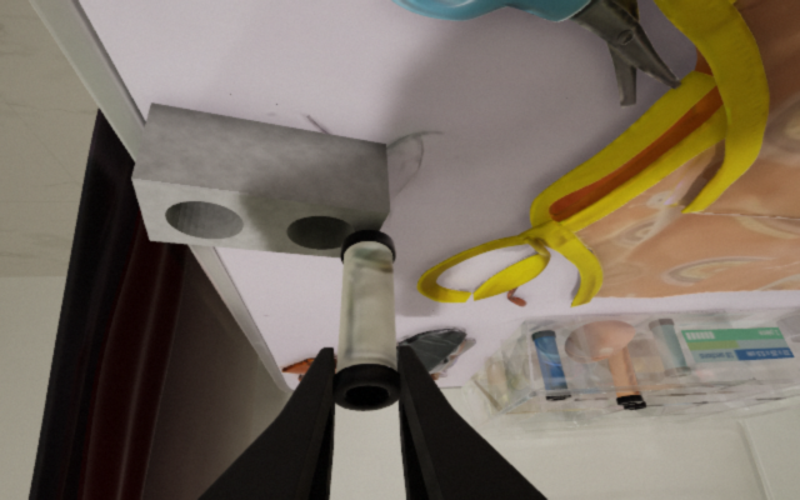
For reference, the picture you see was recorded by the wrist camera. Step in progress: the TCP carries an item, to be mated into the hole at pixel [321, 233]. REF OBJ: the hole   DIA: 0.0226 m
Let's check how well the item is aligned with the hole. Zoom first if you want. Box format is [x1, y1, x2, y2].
[240, 210, 530, 500]
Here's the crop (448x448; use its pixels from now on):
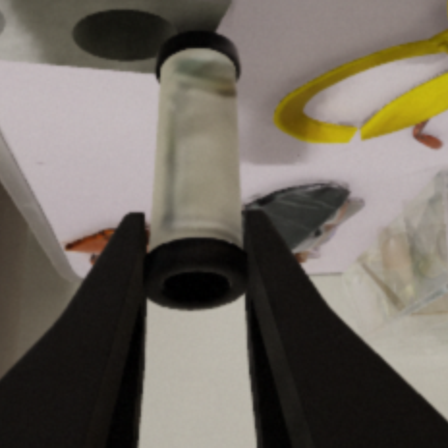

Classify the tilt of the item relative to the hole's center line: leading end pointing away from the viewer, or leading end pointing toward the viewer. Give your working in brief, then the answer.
If it were straight, the item would be seen about 62° from end-on
It's seen about 46° from end-on
Its rear end leans 62 - 46 = 16° toward the viewer, so its leading end points away from the viewer
So: Away

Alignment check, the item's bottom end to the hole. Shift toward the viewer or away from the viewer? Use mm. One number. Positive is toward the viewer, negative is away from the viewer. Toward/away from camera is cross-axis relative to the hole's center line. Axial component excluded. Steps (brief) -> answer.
Leading end at [198, 58], hole at [125, 36]
Gap along the axis ≈ 3.9 mm
Pushed straight in, it lands at [197, 43]
Its miss has a component of 6.6 px away from the viewer
Scale that way ≈ 2.25 px/mm
Offset = 6.6 / 2.25 = 2.9 mm
So: 2.9

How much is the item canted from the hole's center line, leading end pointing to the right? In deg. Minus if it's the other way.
1
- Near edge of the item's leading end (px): [199, 28]
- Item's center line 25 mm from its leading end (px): [200, 150]
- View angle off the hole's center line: 60 deg
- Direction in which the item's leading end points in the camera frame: [-0.07, -0.73, 0.68]
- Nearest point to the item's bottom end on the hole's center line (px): [125, 52]
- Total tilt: 15 deg
